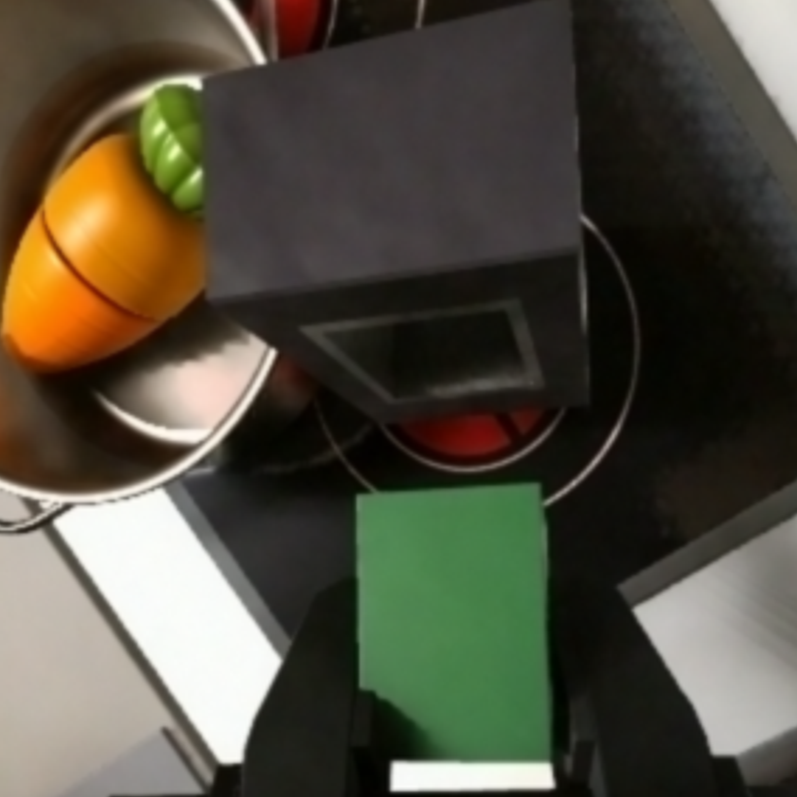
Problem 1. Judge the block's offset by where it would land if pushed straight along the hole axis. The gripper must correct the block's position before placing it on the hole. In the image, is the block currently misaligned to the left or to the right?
To the right
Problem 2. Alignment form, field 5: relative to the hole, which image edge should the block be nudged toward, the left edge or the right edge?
Left edge
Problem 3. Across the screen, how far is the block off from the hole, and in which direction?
3.1 mm to the right
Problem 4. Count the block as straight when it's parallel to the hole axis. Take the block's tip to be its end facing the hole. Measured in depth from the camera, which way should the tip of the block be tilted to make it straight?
Toward the camera
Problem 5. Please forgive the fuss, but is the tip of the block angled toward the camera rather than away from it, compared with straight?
No
